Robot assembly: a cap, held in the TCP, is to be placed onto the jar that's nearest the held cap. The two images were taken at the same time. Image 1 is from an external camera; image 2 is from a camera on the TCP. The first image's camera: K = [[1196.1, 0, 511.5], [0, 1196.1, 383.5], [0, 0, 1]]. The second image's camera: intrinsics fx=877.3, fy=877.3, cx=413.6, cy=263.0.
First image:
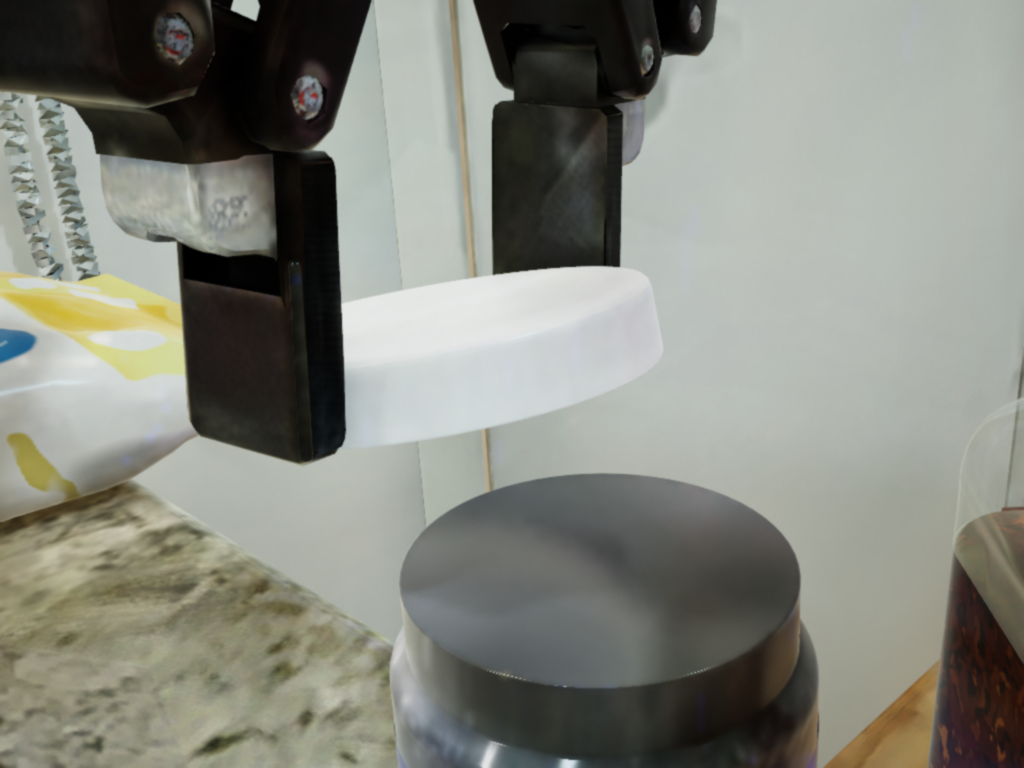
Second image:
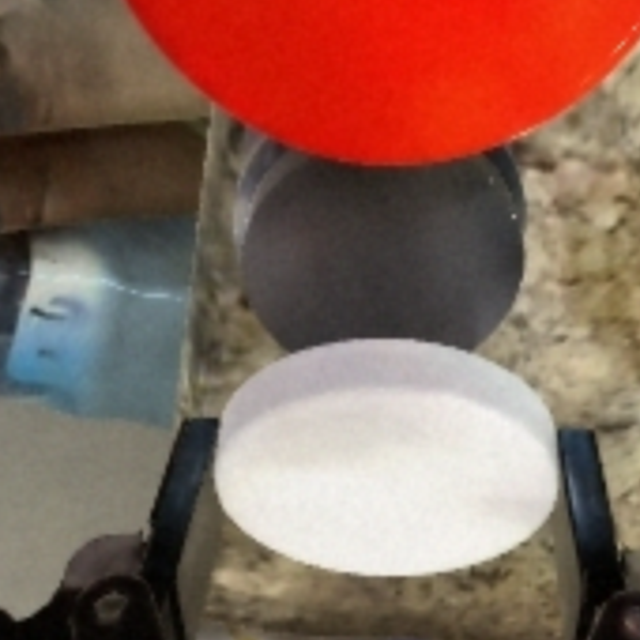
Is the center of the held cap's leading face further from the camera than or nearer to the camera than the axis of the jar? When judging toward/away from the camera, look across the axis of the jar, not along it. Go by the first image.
further

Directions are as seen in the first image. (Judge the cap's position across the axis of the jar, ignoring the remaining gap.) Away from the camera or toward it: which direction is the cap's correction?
Toward the camera.

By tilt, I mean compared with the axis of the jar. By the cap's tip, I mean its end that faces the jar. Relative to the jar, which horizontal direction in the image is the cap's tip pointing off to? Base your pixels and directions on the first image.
Right

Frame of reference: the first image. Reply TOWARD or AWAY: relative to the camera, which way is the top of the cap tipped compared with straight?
AWAY
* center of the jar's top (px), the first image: (596, 562)
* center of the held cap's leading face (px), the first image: (446, 384)
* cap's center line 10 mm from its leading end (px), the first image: (433, 319)
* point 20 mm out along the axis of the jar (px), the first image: (592, 439)
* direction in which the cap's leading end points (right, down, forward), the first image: [0.17, 0.96, 0.21]
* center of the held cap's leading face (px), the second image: (388, 445)
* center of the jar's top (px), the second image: (385, 271)
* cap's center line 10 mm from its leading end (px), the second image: (385, 491)
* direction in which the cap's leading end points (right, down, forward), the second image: [0.02, -0.71, 0.71]
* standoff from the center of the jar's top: 23 mm
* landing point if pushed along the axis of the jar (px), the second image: (381, 369)
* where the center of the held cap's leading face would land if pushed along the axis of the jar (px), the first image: (457, 519)

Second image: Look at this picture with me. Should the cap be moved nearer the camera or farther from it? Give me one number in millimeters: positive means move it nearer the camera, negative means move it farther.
+26 mm

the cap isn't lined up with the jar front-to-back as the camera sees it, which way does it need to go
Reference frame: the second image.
forward, toward the camera
